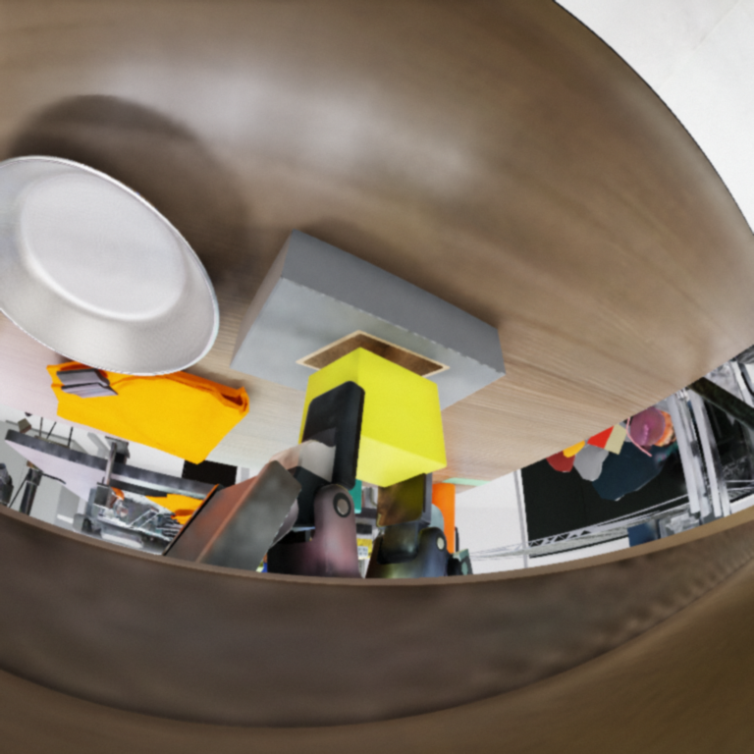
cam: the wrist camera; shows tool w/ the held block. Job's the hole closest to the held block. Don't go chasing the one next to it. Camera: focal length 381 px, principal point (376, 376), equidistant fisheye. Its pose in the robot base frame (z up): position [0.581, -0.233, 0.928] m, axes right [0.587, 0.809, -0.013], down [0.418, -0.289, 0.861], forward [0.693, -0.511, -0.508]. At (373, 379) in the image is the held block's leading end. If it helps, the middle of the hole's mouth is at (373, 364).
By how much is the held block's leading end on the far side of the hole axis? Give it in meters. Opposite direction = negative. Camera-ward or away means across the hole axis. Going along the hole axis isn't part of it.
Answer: -0.002
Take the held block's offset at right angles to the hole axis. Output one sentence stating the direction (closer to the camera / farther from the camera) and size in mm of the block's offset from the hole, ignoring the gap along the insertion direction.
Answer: The block is 2 mm closer to the camera.
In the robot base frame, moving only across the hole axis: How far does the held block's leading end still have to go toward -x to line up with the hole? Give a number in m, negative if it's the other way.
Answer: -0.002
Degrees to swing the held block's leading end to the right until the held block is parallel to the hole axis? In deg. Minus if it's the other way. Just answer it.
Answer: 0.1
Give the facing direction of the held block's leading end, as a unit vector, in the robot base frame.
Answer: [0.17, -0.13, -0.98]
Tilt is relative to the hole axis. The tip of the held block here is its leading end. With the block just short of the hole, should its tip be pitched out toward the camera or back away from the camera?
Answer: Out toward the camera
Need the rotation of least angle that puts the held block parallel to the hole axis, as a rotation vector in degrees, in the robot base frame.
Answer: [7, 10, 0]
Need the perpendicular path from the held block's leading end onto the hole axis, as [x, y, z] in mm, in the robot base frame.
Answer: [1.8, -1.6, 0.0]
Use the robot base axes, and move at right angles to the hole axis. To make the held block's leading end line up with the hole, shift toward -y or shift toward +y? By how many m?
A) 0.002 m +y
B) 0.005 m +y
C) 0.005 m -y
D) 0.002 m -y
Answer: D
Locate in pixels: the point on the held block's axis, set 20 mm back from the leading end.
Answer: (372, 418)
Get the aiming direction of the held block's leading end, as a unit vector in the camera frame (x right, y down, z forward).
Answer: [0.01, -0.73, 0.68]
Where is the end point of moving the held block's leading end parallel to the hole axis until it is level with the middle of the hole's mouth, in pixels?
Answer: (373, 361)
